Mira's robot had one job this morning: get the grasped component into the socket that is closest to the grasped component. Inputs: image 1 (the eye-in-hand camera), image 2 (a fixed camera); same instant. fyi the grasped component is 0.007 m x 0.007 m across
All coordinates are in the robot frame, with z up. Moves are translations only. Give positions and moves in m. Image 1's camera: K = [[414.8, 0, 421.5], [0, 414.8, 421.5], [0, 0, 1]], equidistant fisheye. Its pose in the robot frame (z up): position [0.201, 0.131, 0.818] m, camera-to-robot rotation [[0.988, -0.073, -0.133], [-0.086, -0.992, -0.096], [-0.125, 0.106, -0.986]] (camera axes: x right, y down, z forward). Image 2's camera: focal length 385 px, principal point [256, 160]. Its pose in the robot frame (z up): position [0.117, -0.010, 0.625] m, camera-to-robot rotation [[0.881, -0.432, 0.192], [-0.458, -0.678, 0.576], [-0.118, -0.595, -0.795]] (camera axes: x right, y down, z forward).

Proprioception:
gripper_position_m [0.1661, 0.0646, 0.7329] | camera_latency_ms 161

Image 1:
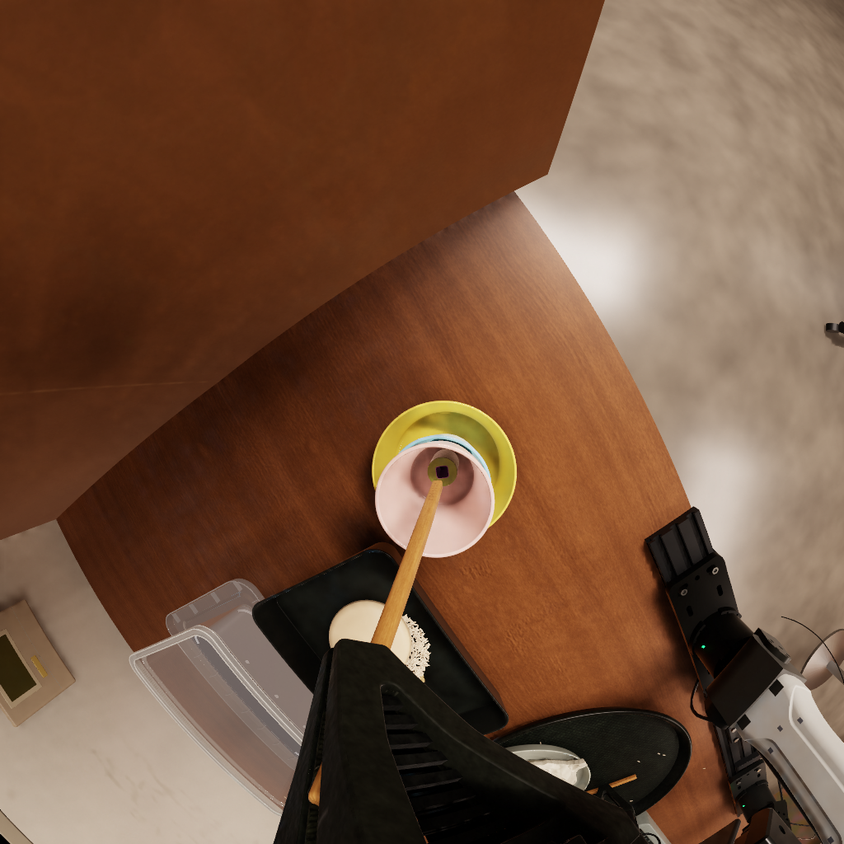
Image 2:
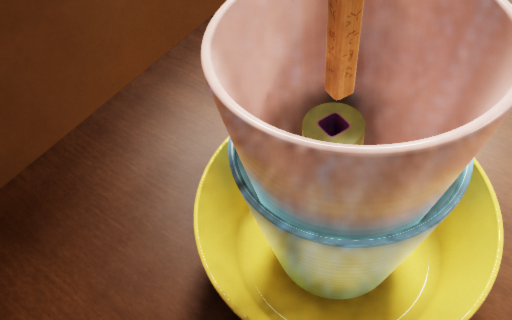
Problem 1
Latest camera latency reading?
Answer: 161 ms
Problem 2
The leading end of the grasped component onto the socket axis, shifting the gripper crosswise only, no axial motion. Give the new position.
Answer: [0.1681, 0.0690, 0.7329]
